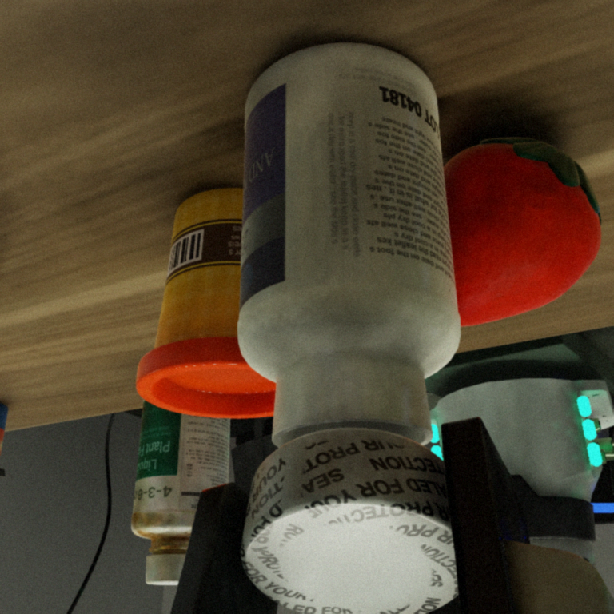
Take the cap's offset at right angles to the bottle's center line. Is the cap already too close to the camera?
Yes
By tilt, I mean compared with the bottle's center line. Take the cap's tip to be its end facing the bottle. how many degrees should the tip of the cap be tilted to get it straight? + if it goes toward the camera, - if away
+27°
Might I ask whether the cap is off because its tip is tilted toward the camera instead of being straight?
No
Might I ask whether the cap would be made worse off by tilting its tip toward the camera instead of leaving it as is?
No
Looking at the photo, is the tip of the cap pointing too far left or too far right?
It's pointing too far right.
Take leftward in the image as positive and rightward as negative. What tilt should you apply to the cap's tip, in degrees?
2°
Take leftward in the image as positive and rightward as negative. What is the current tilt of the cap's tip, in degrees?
-2°
